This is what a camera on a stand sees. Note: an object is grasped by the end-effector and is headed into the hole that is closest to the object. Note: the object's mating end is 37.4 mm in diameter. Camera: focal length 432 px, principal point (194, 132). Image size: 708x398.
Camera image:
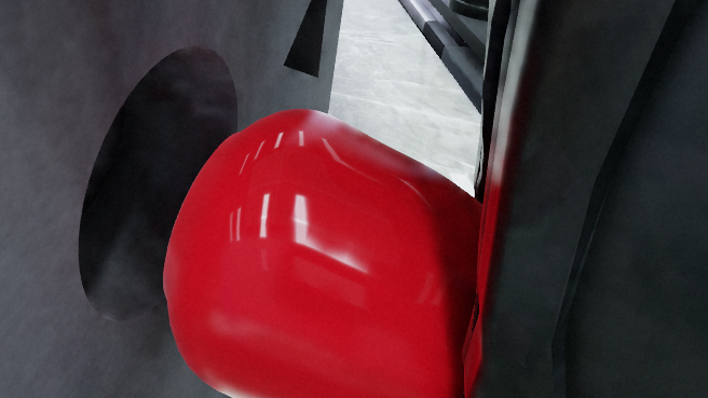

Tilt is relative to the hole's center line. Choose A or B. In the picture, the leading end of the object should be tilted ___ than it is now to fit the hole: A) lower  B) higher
A
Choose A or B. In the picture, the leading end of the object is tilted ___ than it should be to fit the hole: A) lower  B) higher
B
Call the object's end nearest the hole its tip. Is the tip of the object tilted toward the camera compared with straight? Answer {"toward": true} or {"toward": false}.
{"toward": true}
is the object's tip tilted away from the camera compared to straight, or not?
no
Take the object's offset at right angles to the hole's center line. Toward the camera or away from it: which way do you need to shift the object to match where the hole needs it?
Toward
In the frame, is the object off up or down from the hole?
down
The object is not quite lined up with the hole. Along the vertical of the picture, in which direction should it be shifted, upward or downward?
Upward
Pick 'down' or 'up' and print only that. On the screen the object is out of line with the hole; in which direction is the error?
down
